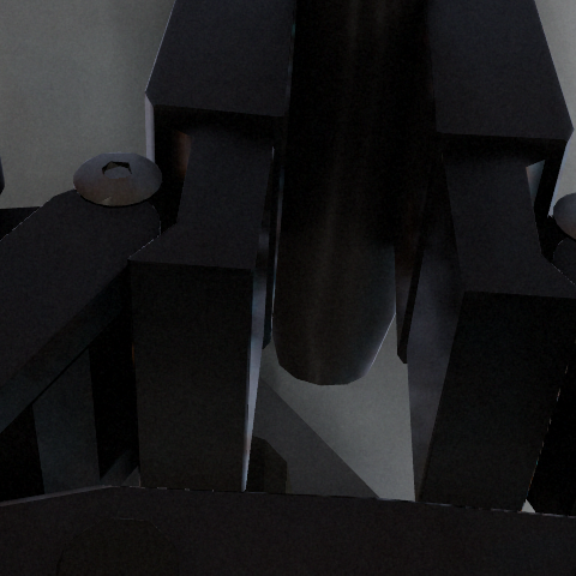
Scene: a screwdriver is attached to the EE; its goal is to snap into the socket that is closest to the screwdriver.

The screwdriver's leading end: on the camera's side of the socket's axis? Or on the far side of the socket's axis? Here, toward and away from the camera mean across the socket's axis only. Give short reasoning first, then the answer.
Leading end at [323, 364], socket at [222, 484]
Gap along the axis ≈ 17.9 mm
Pushed straight in, it lands at [312, 495]
Its miss has a component of 7.9 px towards the camera
Scale that way ≈ 9.16 px/mm
Offset = 7.9 / 9.16 = 0.9 mm
=> Camera's side
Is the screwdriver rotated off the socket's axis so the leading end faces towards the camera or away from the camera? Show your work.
If it were straight, the screwdriver would be seen about 42° from end-on
It's seen about 53° from end-on
Its tail end leans 53 - 42 = 11° away from the camera, so its leading end points towards the camera
=> Towards
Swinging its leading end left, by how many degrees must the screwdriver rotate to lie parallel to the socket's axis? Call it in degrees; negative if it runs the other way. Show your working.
Leading end at [323, 364]
20 mm back along its center line: [346, 142]
If it were straight, that would be at [341, 170]
The difference has a component of 6.1 px right
At about 14.24 px/mm, that's 6.1 / 14.24 = 0.4 mm
Its tail end leans asin(0.4 / 20) = 1° that way, so its leading end points left
=> -1
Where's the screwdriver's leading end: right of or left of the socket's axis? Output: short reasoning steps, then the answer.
Leading end at [323, 364], socket at [222, 484]
Gap along the axis ≈ 17.9 mm
Pushed straight in, it lands at [312, 495]
Its miss has a component of 90.1 px right
Scale that way ≈ 10.93 px/mm
Offset = 90.1 / 10.93 = 8.2 mm
=> Right
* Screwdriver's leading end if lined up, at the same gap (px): [222, 352]
